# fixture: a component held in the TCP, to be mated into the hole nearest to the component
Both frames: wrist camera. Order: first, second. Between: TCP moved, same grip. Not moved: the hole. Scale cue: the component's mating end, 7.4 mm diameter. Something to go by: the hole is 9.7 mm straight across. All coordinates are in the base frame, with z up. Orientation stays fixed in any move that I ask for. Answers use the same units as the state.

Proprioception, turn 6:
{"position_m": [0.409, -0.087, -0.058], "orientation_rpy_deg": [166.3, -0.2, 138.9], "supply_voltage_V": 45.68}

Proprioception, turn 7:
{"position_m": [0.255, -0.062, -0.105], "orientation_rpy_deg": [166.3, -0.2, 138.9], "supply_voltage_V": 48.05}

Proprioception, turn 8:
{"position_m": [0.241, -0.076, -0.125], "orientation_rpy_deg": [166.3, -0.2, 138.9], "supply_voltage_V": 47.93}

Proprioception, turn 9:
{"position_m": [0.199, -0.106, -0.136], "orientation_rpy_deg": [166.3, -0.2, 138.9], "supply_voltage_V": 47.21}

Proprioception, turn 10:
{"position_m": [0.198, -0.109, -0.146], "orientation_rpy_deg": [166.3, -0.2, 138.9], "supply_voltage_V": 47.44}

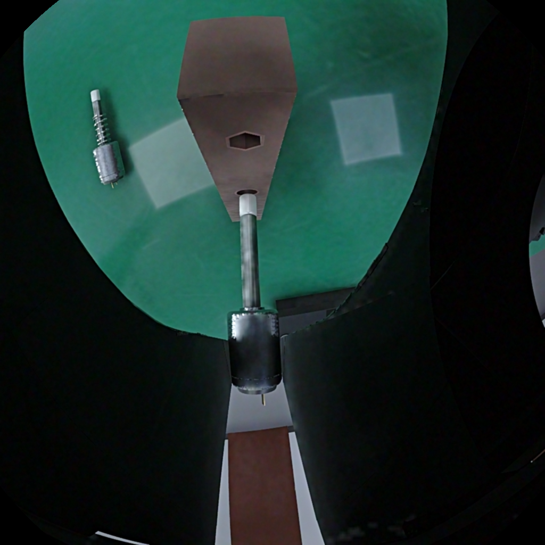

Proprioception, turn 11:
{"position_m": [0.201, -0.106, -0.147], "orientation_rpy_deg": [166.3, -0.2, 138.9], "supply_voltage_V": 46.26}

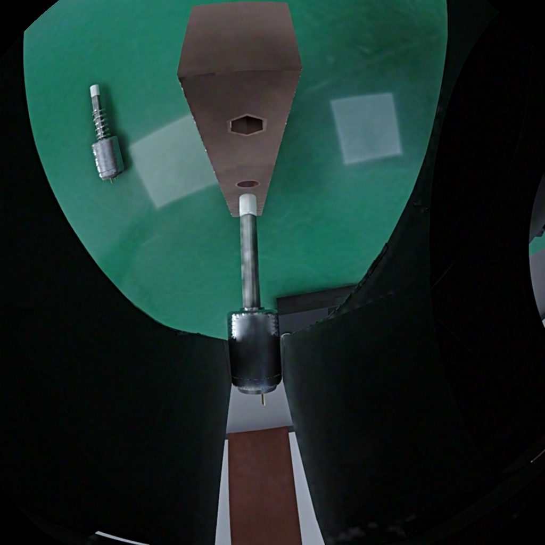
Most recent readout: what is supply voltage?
46.26 V

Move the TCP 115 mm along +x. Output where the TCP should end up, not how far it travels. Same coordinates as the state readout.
[0.316, -0.106, -0.147]
